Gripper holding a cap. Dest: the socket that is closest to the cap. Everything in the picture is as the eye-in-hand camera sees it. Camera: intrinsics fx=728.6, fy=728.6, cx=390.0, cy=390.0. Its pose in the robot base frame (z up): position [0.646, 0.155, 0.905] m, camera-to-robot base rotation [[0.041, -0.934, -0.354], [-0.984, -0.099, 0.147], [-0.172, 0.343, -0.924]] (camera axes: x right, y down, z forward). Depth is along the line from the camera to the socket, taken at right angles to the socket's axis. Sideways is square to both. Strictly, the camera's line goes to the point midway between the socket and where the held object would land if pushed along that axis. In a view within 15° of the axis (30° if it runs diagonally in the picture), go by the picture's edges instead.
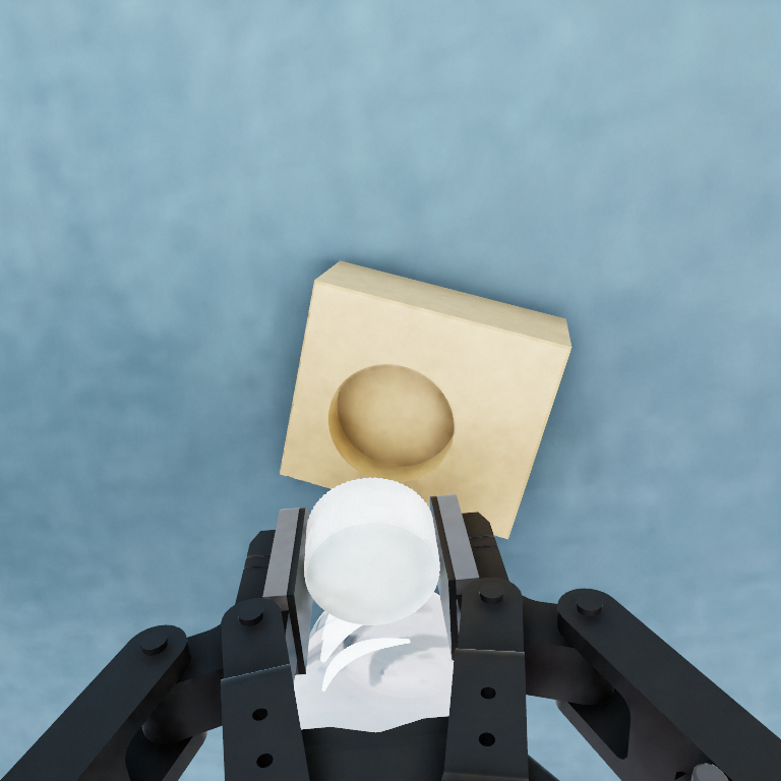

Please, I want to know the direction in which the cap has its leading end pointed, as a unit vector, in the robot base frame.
[0.10, 0.22, -0.97]
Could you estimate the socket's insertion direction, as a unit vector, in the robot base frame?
[0.00, 0.00, -1.00]
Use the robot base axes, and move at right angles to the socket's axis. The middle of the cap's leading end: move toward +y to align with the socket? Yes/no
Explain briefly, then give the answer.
Move to the right ≈ -5.9 mm, along [-0.30, -0.95, 0.00]
Move away from the viewer ≈ -15.1 mm, along [-0.95, 0.30, 0.00]
y: -5.9 × -0.95 + -15.1 × 0.3 = 1.1 mm
=> yes
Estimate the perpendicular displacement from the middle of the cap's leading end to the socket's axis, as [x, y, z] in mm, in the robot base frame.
[16.2, 1.0, 0.0]
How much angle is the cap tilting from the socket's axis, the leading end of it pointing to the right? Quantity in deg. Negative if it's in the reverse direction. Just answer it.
-14
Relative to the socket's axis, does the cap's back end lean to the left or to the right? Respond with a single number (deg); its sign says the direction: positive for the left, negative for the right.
-14
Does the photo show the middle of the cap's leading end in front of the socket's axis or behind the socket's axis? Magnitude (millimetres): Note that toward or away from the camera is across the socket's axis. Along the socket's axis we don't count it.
behind, 15.1 mm
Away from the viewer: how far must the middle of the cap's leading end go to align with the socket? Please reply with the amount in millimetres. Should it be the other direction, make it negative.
-15.1
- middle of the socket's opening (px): (390, 425)
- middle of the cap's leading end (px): (370, 530)
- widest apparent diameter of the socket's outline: 128 px
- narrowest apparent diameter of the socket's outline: 115 px
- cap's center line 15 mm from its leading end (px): (372, 569)
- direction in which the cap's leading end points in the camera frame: [-0.05, -0.45, 0.89]
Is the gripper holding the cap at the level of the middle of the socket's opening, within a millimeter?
no
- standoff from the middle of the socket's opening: 31.3 mm
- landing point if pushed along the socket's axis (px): (391, 475)
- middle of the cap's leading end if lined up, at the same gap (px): (368, 473)
